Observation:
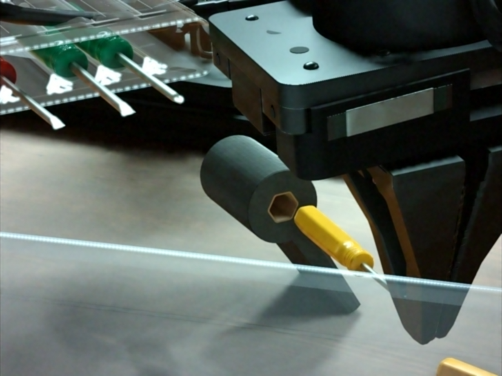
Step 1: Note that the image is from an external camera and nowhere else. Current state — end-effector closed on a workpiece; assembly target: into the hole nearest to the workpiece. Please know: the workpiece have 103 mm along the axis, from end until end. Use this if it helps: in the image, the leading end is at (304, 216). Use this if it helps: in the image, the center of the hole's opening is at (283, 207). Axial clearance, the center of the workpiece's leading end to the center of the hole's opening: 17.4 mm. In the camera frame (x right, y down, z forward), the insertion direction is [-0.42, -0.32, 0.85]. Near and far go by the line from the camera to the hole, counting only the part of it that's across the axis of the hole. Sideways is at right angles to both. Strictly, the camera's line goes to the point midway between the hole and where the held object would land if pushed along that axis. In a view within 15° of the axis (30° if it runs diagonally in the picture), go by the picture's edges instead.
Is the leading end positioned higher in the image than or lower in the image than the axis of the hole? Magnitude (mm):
Higher, 2.0 mm
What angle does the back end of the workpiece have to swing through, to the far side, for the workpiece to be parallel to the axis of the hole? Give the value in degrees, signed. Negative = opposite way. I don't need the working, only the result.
6
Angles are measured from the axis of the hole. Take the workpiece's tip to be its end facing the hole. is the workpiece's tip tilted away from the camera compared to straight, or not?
yes
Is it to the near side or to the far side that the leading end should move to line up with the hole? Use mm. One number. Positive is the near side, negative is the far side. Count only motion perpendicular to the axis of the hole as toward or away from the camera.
-1.7
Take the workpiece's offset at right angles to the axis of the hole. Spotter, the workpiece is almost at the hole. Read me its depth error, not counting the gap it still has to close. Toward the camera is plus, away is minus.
+1.7 mm
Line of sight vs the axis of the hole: 33 degrees
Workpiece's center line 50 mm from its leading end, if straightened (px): (373, 267)
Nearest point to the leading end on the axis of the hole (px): (304, 223)
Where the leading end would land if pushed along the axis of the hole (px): (283, 200)
